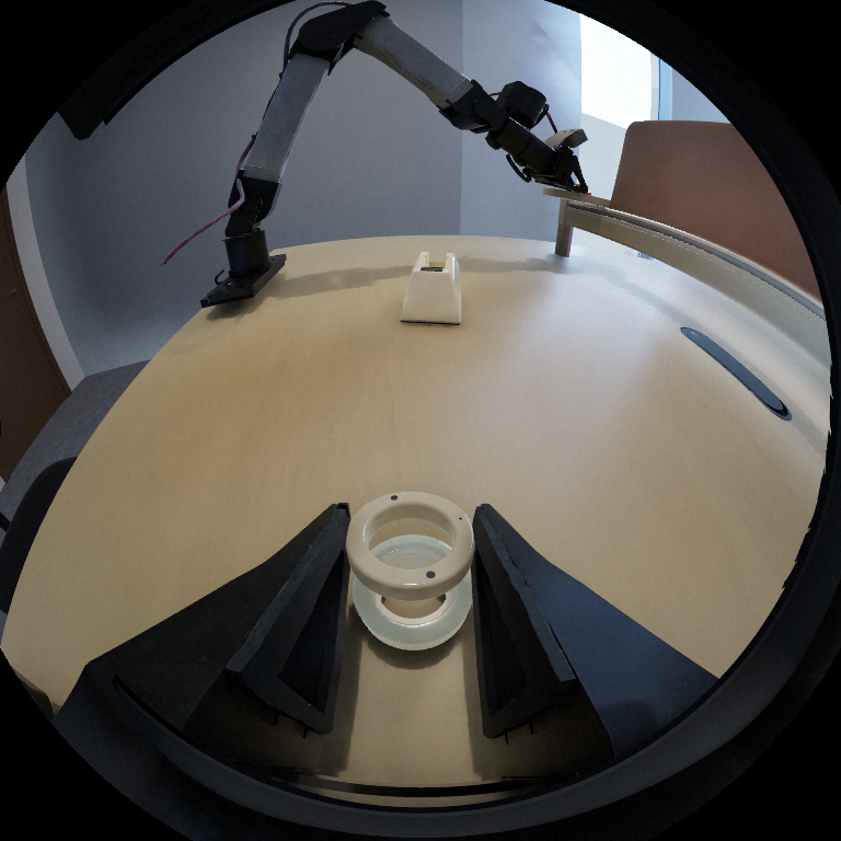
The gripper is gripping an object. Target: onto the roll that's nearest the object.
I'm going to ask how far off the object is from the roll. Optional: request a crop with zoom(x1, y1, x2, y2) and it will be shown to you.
zoom(300, 480, 520, 700)
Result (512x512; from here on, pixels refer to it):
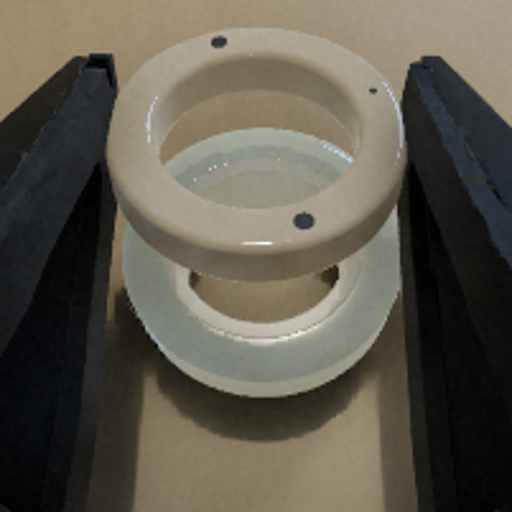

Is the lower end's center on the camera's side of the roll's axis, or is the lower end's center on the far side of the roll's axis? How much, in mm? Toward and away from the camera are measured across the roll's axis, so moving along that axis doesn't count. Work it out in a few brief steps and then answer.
Lower end at (257, 162), roll at (262, 244)
Gap along the axis ≈ 20.7 mm
Pushed straight on, it lands at (260, 221)
Its miss has a component of 22.6 px away from the camera
Scale that way ≈ 5.8 px/mm
Offset = 22.6 / 5.8 = 3.9 mm
Answer: Far side, 3.9 mm

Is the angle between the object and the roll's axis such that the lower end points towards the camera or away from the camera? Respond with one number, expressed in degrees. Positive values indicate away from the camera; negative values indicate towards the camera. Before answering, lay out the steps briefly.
If it were straight, the object would be seen about 27° from end-on
It's seen about 39° from end-on
Its top leans 39 - 27 = 12° away from the camera, so its lower end points towards the camera
Answer: -12
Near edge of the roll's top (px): (270, 379)
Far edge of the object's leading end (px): (251, 64)
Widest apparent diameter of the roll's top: 280 px
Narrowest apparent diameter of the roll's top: 252 px
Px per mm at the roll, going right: 6.5
